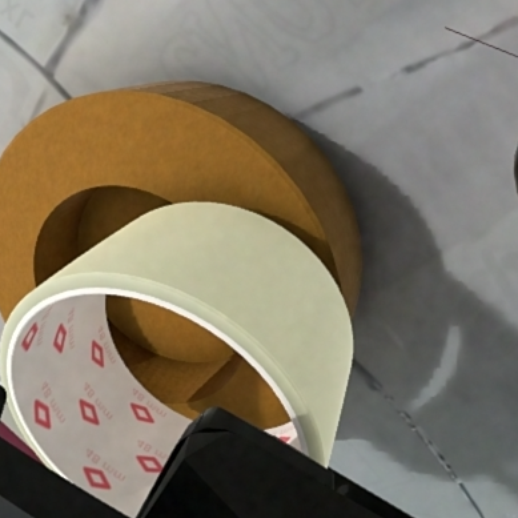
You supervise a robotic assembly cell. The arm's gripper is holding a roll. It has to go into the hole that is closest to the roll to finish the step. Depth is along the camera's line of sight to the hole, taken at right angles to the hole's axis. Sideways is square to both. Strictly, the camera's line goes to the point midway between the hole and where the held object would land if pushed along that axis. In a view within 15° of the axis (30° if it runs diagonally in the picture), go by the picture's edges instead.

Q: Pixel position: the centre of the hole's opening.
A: x=129, y=306
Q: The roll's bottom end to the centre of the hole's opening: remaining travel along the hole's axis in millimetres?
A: 7.6 mm
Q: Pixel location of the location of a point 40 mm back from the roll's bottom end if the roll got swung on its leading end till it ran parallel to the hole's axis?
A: x=150, y=422
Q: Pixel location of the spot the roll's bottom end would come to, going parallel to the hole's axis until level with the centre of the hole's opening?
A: x=222, y=324
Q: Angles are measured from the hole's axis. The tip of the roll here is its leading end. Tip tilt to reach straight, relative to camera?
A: 3° toward the camera.
